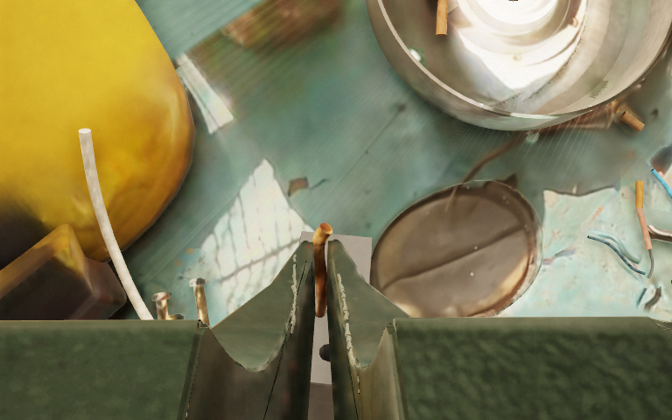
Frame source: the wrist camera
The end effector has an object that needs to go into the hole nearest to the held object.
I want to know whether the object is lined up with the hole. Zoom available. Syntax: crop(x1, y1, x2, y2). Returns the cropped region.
crop(250, 210, 450, 410)
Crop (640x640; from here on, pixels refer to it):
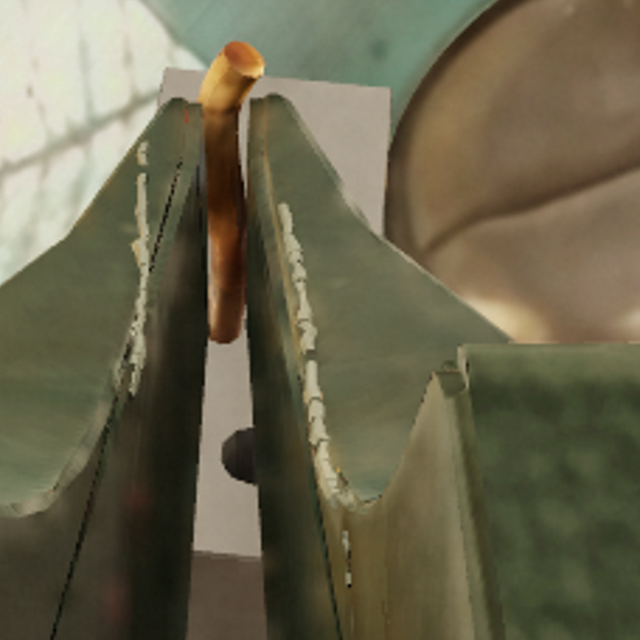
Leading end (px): (222, 330)
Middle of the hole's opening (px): (258, 455)
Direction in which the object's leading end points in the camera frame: [-0.02, 0.76, 0.64]
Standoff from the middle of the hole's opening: 23 mm
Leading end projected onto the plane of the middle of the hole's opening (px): (217, 479)
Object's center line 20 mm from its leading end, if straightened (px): (227, 177)
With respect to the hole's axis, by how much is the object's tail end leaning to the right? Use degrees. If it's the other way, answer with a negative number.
-1.1
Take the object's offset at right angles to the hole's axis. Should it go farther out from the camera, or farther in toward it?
Farther out from the camera, 3 mm.
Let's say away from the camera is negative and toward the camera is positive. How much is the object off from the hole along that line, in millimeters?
+3 mm
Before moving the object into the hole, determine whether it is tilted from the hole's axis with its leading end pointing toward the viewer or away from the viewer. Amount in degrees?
0.9 deg toward
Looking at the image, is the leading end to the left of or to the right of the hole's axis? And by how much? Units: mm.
4 mm left
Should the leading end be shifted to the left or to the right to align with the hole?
Right
